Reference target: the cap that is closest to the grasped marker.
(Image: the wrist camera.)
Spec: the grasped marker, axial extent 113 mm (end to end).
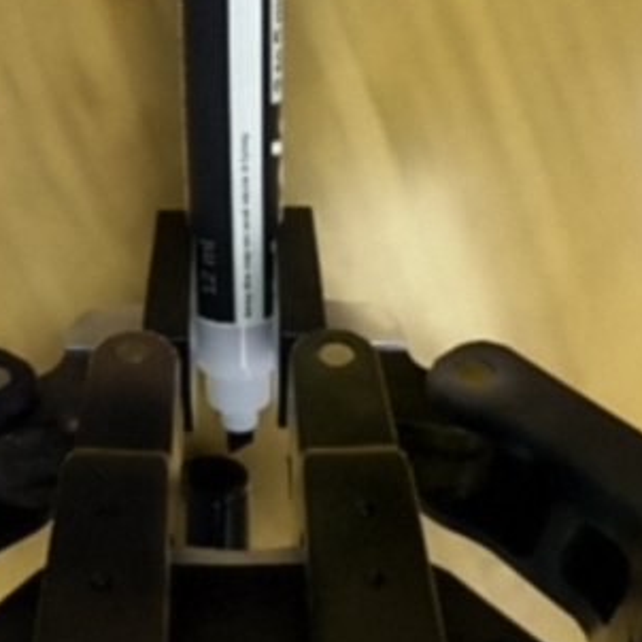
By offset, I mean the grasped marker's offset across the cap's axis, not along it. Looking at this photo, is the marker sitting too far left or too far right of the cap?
It's sitting too far right.

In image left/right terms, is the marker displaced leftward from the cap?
No

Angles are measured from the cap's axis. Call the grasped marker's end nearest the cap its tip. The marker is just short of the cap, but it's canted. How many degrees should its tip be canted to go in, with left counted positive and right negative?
+5°

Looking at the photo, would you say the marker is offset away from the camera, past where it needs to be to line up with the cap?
No

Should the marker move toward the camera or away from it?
away
